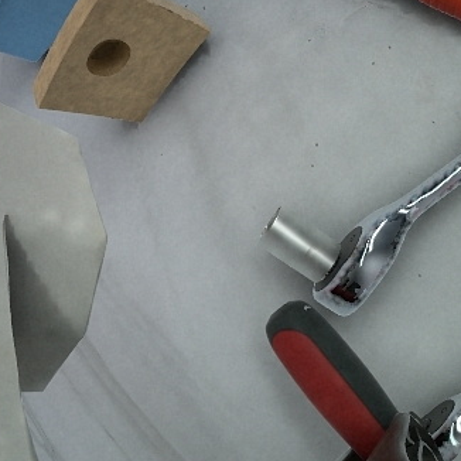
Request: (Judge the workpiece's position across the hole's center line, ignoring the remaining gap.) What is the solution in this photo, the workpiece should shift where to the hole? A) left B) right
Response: A
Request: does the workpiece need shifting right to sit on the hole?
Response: no
